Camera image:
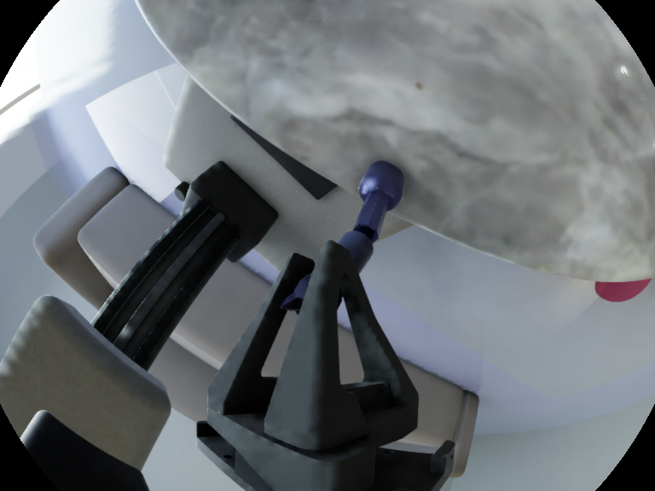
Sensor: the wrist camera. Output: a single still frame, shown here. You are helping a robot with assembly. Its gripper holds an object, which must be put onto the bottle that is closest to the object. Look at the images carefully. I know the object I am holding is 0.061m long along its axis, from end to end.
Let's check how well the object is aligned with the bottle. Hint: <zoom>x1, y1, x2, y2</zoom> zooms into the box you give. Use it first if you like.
<zoom>310, 200, 410, 300</zoom>
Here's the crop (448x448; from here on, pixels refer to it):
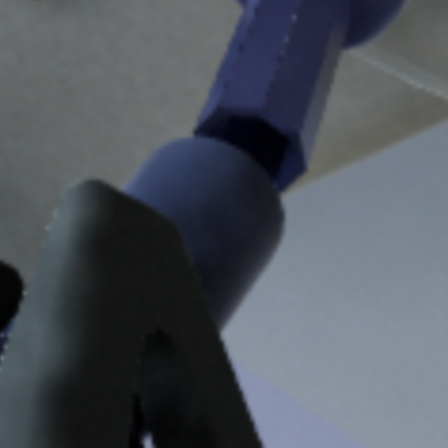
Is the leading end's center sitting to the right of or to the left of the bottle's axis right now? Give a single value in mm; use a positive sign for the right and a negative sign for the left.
-2.1
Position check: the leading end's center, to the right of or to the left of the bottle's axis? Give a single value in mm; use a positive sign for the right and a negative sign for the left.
-2.1
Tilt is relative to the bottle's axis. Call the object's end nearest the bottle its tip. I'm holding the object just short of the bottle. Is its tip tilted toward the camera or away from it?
Away from the camera.
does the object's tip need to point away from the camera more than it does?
no
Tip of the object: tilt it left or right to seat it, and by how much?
Left by 9°
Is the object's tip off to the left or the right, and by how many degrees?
The right, 9°
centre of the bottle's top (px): (248, 152)
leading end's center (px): (210, 207)
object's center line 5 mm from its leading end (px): (195, 227)
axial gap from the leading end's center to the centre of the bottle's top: 9.8 mm
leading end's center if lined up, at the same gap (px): (229, 202)
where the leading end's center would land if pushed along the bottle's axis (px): (230, 156)
